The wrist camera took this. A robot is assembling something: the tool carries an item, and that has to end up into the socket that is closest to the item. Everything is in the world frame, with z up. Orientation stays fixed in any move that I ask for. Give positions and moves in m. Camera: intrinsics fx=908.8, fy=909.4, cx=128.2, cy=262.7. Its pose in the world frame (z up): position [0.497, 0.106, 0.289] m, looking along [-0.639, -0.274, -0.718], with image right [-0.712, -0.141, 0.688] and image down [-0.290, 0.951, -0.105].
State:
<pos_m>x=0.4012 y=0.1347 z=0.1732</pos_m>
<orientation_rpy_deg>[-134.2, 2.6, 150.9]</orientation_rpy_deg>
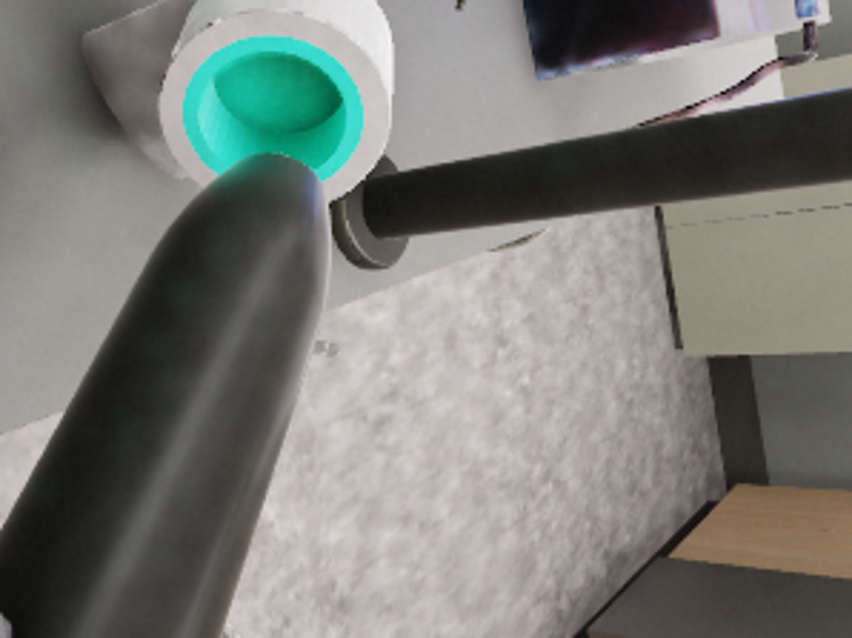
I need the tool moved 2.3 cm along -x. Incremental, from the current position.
x=-0.0230 y=0.0000 z=0.0000

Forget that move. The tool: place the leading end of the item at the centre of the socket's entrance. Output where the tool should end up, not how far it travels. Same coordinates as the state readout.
x=0.3941 y=0.1101 z=0.1631
